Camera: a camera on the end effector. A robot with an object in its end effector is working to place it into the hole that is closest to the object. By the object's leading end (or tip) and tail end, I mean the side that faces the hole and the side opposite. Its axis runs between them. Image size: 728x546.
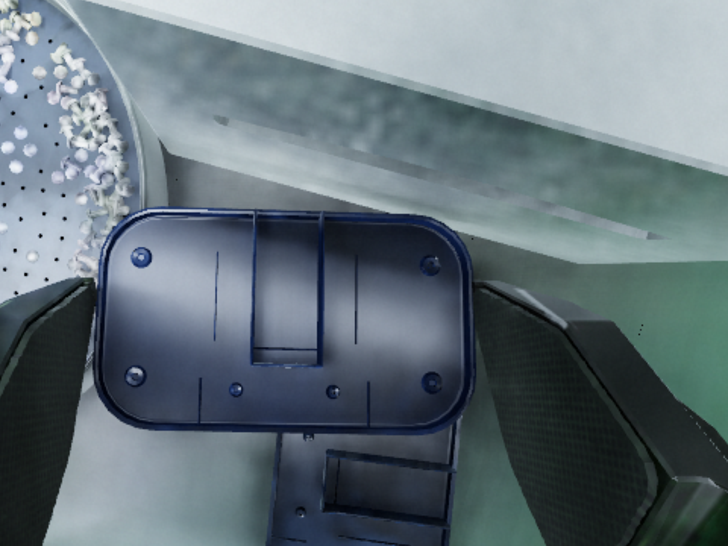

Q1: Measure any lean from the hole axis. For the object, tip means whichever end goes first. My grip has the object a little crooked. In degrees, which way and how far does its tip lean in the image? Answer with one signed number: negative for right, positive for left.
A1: 15°

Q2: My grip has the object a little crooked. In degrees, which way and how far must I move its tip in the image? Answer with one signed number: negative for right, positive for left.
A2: -15°

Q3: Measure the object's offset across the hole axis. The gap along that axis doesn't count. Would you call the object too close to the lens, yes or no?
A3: No

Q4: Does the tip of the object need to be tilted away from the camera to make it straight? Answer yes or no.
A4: no

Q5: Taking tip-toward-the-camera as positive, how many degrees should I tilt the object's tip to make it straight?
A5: 7 degrees
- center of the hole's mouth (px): [441, 178]
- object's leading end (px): [286, 210]
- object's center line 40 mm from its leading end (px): [284, 428]
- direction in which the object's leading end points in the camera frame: [0.02, -0.99, 0.13]
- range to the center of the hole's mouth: 9.3 cm
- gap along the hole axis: 8 mm
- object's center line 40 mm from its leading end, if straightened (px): [232, 415]
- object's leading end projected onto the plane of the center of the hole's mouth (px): [298, 169]
